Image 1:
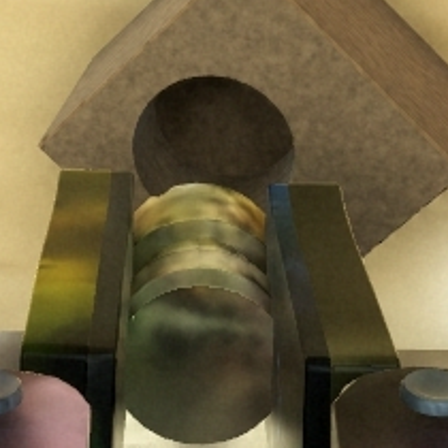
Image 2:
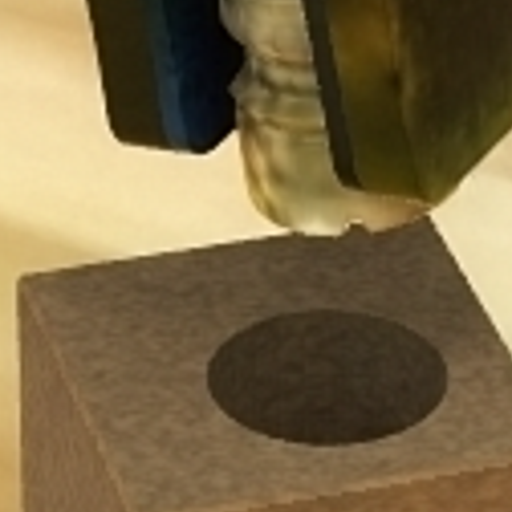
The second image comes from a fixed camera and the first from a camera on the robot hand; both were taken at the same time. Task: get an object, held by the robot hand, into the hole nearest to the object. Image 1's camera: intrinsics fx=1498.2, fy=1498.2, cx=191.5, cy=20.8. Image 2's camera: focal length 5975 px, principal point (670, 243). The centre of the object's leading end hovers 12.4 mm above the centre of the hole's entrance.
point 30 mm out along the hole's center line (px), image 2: (331, 4)
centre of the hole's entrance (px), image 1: (213, 152)
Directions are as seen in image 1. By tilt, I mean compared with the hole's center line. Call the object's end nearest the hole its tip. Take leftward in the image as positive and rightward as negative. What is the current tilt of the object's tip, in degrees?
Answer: 8.3°
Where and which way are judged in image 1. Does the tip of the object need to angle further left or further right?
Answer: Further right
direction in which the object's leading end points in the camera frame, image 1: [-0.01, -0.28, 0.96]
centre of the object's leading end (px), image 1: (198, 252)
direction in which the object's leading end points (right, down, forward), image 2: [0.12, 0.86, 0.50]
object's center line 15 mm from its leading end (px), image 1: (201, 327)
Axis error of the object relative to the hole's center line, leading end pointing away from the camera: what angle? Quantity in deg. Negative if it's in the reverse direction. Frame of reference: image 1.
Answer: 4.4
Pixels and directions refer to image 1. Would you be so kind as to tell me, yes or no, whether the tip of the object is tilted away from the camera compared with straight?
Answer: Yes
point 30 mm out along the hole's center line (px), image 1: (165, 293)
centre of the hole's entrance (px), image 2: (327, 376)
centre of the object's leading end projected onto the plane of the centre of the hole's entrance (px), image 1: (215, 198)
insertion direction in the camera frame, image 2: [-0.04, 0.84, 0.54]
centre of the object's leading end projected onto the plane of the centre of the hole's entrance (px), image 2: (359, 340)
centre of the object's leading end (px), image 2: (361, 190)
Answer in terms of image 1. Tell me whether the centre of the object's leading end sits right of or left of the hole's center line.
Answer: right
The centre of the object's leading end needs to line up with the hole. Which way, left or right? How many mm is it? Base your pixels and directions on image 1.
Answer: 1.7 mm left
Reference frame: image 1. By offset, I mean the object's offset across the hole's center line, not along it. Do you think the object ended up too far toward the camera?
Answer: No
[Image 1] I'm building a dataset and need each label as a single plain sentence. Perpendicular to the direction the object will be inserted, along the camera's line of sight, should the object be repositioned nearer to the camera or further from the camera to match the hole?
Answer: It should be repositioned nearer to the camera.
